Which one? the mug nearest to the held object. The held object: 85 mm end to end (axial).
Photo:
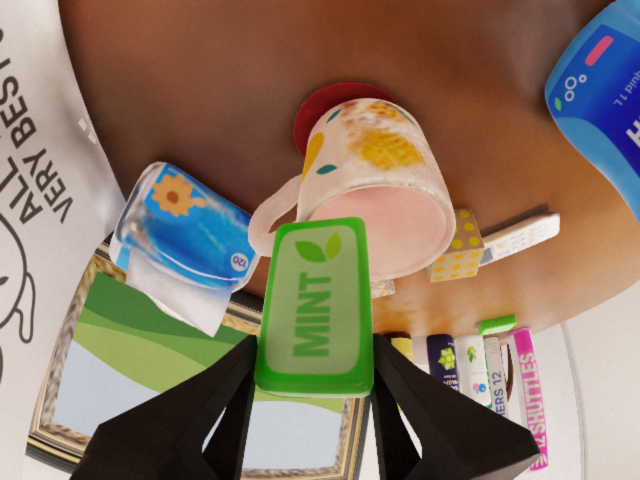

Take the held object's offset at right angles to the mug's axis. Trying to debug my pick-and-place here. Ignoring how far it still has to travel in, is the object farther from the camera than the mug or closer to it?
Closer

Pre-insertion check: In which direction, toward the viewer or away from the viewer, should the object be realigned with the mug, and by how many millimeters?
Away from the viewer, 12 mm

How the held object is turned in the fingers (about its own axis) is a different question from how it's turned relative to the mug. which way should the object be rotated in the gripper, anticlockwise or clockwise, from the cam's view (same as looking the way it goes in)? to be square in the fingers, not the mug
clockwise

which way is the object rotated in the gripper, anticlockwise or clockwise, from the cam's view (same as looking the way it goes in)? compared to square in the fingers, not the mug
anticlockwise

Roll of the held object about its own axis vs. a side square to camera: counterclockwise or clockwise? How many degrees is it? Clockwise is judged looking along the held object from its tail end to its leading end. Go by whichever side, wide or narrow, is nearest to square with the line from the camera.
counterclockwise, 13.2°

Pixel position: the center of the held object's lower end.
(323, 231)

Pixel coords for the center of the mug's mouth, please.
(377, 242)

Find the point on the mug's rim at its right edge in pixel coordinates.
(446, 240)

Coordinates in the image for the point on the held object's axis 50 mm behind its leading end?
(318, 318)

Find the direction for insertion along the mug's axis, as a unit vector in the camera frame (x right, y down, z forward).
[0.05, -0.79, 0.61]

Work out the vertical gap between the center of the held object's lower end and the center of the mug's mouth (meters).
0.001 m

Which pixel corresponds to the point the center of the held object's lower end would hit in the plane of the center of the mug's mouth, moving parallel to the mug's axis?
(323, 229)

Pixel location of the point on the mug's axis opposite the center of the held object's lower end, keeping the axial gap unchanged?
(377, 243)
